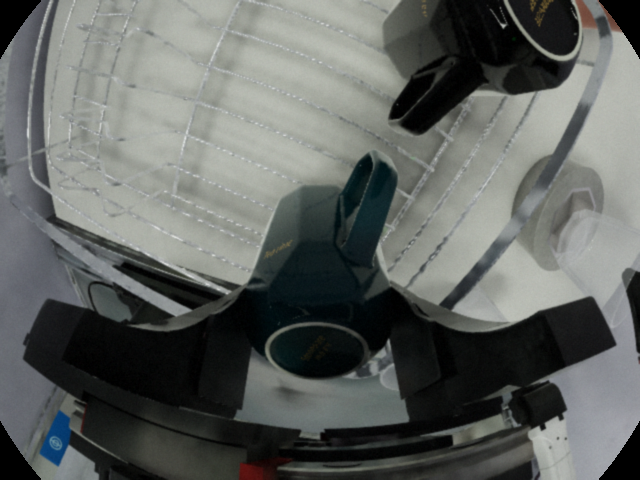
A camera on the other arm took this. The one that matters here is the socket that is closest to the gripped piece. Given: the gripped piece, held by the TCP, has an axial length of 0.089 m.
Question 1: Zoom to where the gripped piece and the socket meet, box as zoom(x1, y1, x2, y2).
zoom(480, 160, 630, 310)
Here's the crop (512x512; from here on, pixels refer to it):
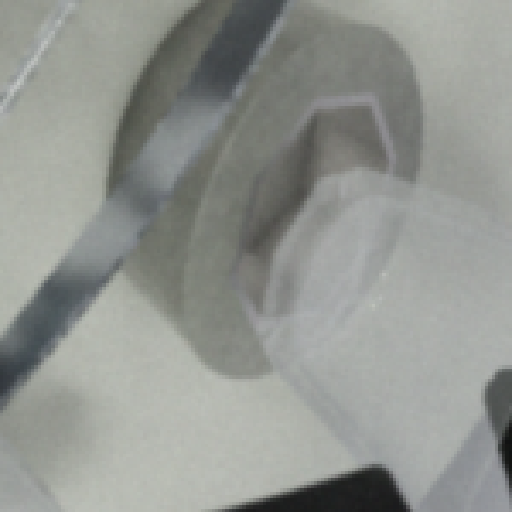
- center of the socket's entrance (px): [319, 216]
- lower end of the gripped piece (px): [321, 271]
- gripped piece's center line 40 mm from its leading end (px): [416, 334]
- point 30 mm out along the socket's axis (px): [380, 266]
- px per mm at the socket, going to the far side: 1.6
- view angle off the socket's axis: 57.7°
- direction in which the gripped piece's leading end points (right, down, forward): [-0.03, -0.41, 0.91]
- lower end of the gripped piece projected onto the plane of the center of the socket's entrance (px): [287, 242]

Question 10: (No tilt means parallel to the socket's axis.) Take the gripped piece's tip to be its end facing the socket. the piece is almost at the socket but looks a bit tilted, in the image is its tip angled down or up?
its tip is angled down.

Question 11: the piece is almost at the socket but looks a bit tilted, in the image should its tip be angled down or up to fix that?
its tip should be angled up.

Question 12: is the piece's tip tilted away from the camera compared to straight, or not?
no

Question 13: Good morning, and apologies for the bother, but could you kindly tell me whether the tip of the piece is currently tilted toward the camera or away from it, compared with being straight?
Toward

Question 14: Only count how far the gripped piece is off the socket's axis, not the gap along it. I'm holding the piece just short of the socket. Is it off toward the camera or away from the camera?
It's off toward the camera.

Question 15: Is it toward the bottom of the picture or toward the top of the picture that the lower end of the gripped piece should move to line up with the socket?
up
